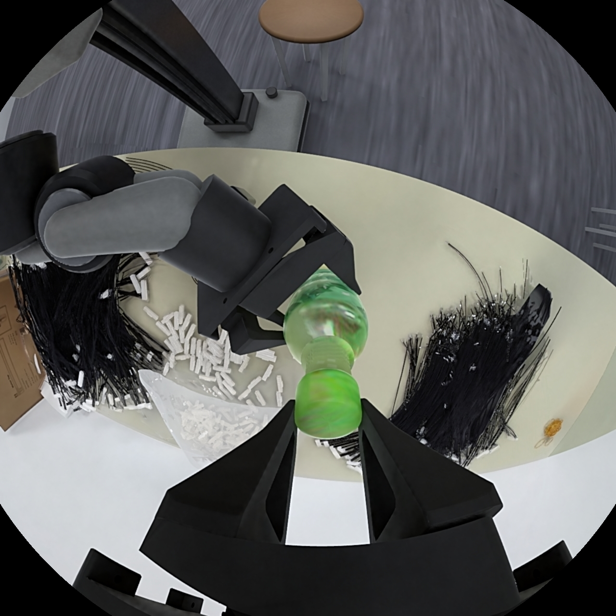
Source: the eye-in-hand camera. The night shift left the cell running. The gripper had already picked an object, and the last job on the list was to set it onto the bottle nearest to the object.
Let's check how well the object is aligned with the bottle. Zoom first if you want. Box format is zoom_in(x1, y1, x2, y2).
zoom_in(280, 330, 390, 440)
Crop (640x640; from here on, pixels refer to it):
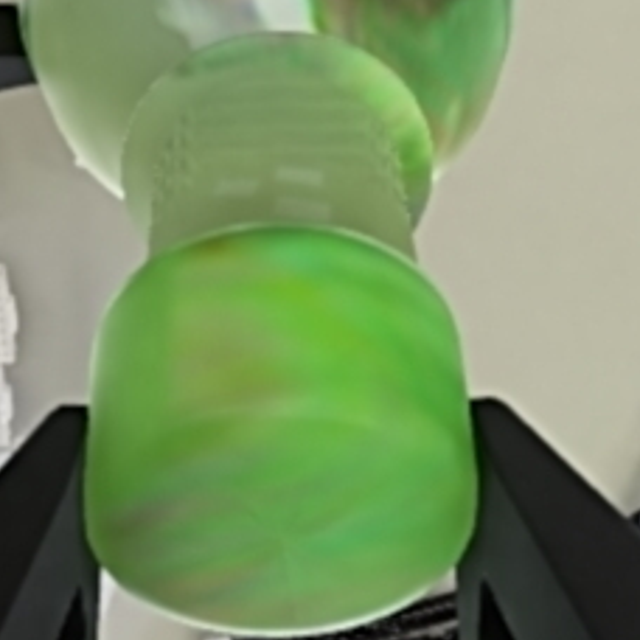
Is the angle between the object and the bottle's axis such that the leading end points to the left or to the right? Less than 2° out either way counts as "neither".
neither
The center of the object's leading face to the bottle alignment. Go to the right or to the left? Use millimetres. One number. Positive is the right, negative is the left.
+0.6
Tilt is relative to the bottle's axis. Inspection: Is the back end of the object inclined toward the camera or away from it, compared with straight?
The back end is inclined 7.6° away from the camera.
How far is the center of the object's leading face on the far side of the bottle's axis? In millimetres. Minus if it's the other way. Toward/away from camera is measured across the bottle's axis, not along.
-0.2
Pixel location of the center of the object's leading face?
(276, 353)
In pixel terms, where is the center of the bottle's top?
(282, 277)
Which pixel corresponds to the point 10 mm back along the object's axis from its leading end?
(278, 445)
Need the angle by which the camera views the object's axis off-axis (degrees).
46.4
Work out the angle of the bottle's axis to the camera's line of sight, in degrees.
35.8
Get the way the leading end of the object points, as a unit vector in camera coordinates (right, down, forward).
[0.04, -0.46, 0.89]
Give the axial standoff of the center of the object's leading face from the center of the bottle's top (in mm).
11.2
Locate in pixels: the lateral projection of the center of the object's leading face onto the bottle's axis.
(284, 355)
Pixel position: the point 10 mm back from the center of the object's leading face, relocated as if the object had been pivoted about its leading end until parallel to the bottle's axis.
(277, 433)
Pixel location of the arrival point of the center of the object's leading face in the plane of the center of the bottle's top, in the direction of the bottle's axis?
(274, 275)
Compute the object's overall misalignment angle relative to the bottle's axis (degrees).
7.6
